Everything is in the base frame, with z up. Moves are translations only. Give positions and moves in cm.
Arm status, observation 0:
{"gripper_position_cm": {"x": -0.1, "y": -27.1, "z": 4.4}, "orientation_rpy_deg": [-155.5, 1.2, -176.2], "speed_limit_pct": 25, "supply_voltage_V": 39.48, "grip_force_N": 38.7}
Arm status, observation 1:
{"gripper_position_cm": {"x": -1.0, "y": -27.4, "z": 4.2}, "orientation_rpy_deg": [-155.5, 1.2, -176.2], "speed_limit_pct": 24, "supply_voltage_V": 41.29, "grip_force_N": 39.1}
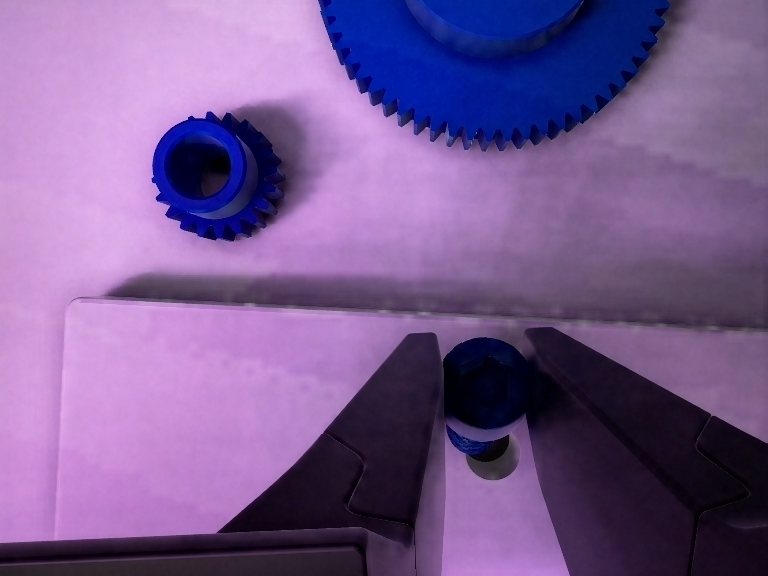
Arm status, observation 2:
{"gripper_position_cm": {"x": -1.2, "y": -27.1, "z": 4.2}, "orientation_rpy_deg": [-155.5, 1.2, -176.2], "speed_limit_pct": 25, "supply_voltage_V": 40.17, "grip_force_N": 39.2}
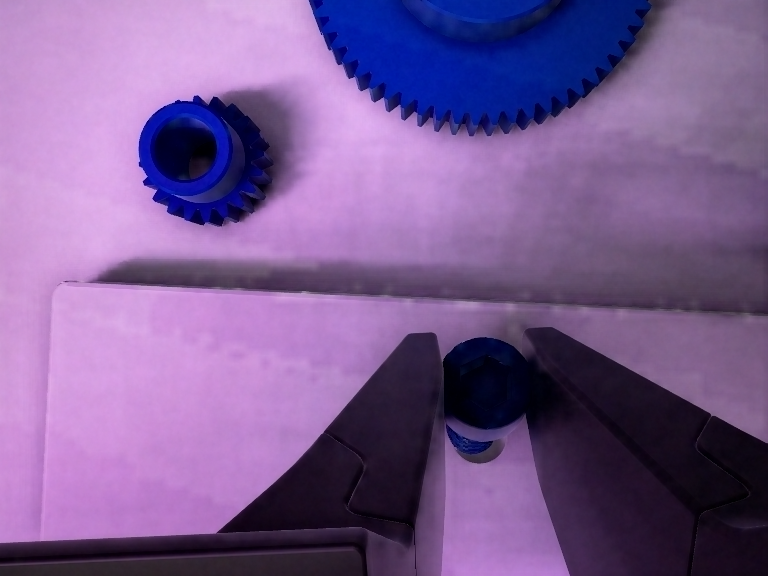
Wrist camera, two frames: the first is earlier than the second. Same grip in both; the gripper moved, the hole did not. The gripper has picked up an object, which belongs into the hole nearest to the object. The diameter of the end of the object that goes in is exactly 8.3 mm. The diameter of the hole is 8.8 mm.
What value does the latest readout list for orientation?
[-155.5, 1.2, -176.2]
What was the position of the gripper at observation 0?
{"x": -0.1, "y": -27.1, "z": 4.4}
